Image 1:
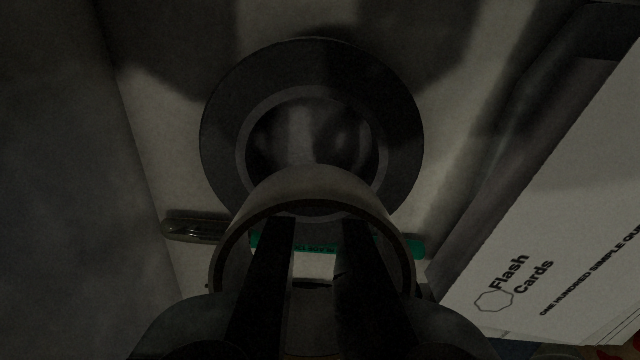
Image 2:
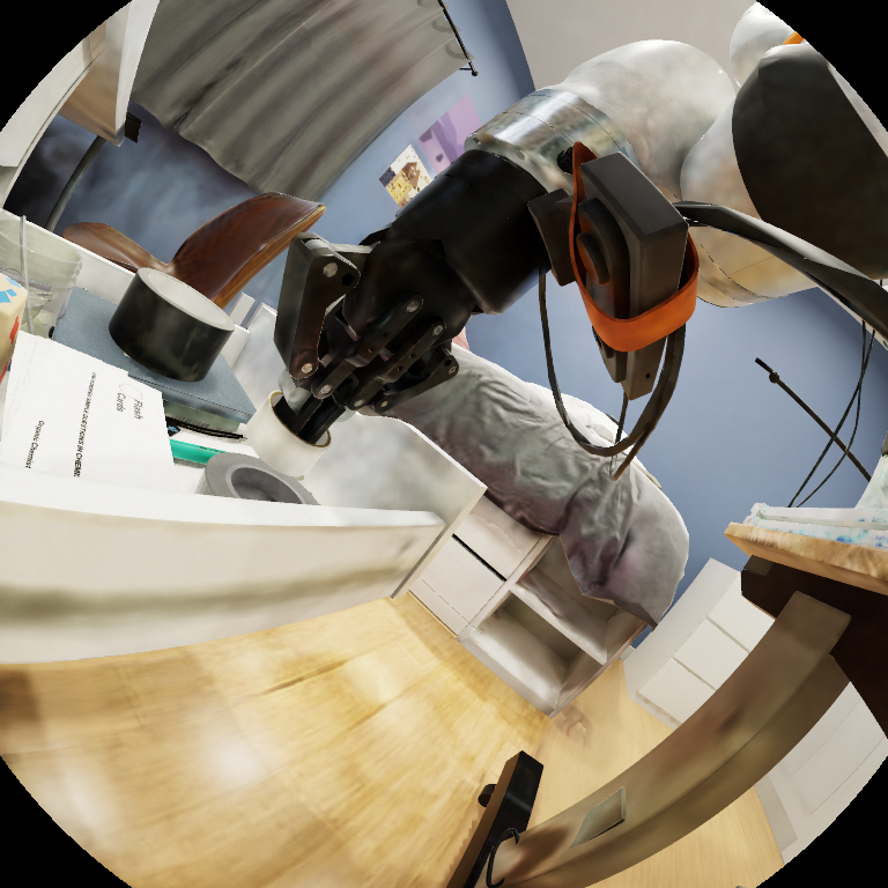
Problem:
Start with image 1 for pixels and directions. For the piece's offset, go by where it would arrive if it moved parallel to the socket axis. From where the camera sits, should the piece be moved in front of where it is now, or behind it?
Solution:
in front
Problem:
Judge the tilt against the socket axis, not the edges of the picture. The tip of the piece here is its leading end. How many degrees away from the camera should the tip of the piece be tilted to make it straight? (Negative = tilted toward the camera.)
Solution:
-12.8°
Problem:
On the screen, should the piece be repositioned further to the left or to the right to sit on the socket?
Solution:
It should be repositioned further to the left.
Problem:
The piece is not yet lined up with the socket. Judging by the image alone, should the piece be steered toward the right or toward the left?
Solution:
Toward the left
